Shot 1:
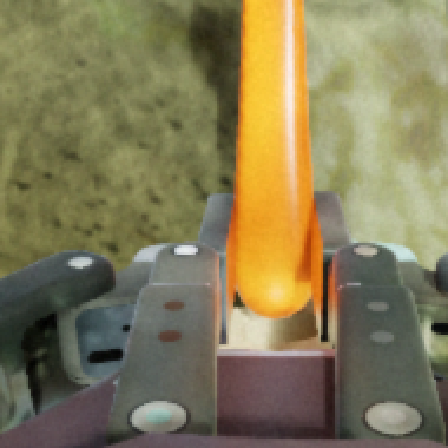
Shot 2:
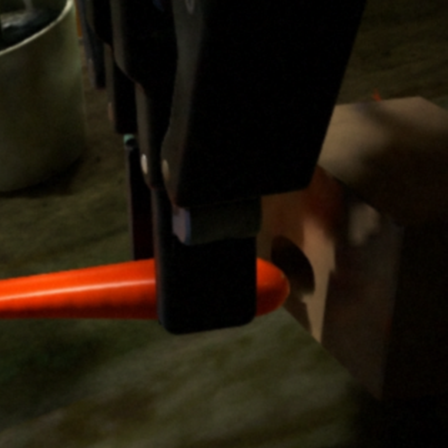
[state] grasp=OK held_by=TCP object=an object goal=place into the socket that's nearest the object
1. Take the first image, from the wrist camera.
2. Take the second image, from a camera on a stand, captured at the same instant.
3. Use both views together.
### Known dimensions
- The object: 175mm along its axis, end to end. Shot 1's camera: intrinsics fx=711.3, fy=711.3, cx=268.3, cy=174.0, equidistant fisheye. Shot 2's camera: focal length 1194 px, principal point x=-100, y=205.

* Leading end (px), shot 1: x=276, y=316
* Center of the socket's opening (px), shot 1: x=283, y=328
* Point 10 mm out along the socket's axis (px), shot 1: x=278, y=295
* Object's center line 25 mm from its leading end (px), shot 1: x=272, y=231
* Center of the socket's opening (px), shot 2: x=292, y=267
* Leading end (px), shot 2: x=286, y=283
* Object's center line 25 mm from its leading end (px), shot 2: x=186, y=289
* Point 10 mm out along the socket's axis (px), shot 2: x=253, y=273
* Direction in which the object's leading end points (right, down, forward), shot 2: [1.00, -0.05, 0.08]
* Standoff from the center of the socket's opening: 1.9 mm
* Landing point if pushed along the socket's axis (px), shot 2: x=294, y=282
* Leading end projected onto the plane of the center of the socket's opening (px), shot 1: x=276, y=322
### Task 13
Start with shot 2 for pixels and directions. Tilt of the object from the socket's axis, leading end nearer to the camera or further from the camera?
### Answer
Nearer
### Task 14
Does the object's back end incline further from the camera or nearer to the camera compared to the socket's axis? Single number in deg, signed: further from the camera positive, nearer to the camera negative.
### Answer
4
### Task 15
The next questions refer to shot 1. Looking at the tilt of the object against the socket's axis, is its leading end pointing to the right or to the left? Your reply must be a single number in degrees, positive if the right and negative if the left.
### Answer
-5
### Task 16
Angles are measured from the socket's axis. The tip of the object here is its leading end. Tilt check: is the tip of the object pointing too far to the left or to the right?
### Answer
left
